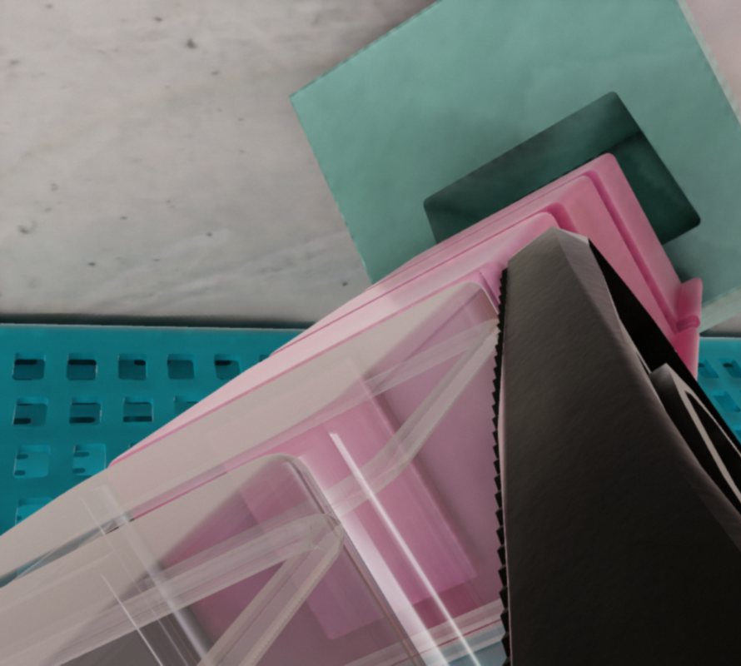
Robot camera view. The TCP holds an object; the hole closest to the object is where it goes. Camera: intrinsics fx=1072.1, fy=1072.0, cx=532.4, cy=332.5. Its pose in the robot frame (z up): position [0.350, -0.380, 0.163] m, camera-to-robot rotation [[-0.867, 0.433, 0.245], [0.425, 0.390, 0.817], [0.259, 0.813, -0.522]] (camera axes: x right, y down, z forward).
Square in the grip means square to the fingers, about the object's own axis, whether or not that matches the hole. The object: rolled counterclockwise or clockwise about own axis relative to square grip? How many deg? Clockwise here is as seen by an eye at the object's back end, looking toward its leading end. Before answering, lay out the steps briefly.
Across its leading end, its midline runs from (510, 204) to (585, 342)
Square in the fingers, that would run from (503, 209) to (592, 338)
So it's rolled about 6° clockwise
Final answer: 6 deg clockwise

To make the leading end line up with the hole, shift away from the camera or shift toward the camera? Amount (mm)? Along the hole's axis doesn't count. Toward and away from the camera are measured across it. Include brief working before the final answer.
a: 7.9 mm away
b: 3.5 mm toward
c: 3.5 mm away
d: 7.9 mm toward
Leading end at (548, 274), hole at (549, 215)
Gap along the axis ≈ 4.4 mm
Pushed straight in, it lands at (557, 275)
Its miss has a component of 22.4 px toward the camera
Scale that way ≈ 6.46 px/mm
Offset = 22.4 / 6.46 = 3.5 mm
Final answer: c

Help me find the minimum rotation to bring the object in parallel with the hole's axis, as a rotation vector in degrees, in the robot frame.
[17, 1, 1]

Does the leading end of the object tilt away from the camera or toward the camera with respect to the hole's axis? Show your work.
Leading end at (548, 274)
50 mm back along its center line: (471, 373)
If it were straight, that would be at (396, 247)
The difference has a component of 96.2 px toward the camera
At about 9.34 px/mm, that's 96.2 / 9.34 = 10.3 mm
Its back end leans asin(10.3 / 50) = 12° that way, so its leading end points away from the camera
Final answer: away

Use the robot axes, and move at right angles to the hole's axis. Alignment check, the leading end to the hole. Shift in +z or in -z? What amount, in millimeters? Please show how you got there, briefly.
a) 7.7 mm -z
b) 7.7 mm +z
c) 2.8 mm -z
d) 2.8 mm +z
Move down in the image ≈ -8.3 mm, along [0.66, 0.33, 0.67]
Move away from the camera ≈ 3.5 mm, along [0.75, -0.25, -0.61]
z: -8.3 × 0.67 + 3.5 × -0.61 = -7.7 mm
Final answer: a

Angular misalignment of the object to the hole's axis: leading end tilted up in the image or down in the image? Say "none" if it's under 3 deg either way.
up

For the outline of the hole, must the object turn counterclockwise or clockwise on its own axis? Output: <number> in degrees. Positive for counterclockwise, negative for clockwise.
1

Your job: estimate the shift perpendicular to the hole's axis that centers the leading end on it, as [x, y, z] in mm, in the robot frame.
[-2.9, -3.6, -7.7]

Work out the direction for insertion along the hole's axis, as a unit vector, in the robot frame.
[-0.04, 0.91, -0.41]

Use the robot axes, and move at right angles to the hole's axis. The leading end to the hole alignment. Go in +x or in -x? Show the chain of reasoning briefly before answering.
Move down in the image ≈ -8.3 mm, along [0.66, 0.33, 0.67]
Move away from the camera ≈ 3.5 mm, along [0.75, -0.25, -0.61]
x: -8.3 × 0.66 + 3.5 × 0.75 = -2.9 mm
Final answer: -x

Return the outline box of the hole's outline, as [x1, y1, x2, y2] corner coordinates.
[428, 97, 699, 338]

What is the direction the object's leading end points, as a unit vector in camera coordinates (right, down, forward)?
[0.16, -0.25, 0.95]

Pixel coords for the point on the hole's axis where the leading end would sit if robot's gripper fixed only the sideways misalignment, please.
(540, 212)

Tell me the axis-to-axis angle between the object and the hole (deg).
17
